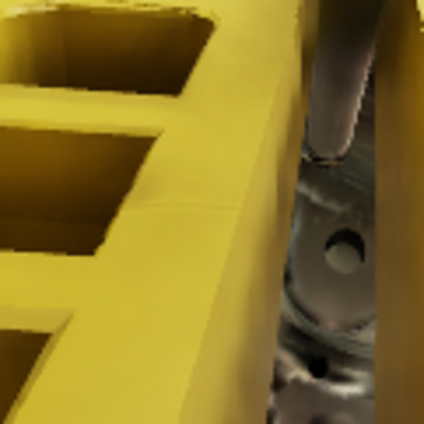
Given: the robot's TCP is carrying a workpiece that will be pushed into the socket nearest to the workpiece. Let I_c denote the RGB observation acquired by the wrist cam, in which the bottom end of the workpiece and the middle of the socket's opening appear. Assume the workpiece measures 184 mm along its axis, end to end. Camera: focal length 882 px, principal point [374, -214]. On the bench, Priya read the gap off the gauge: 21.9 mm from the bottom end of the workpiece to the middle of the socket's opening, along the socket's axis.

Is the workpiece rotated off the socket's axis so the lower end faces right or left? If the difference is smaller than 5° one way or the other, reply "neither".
neither
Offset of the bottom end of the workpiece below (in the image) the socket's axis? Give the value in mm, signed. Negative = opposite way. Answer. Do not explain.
-8.0
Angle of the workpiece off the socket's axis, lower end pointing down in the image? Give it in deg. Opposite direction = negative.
-5
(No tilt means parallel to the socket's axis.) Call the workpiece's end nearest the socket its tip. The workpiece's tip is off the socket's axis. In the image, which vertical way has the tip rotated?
Up
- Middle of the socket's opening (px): [345, 251]
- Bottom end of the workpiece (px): [327, 149]
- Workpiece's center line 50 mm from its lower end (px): [347, 26]
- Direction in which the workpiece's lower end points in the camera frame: [-0.08, 0.55, 0.83]
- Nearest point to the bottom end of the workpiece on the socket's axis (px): [352, 215]
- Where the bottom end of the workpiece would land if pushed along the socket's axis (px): [323, 191]
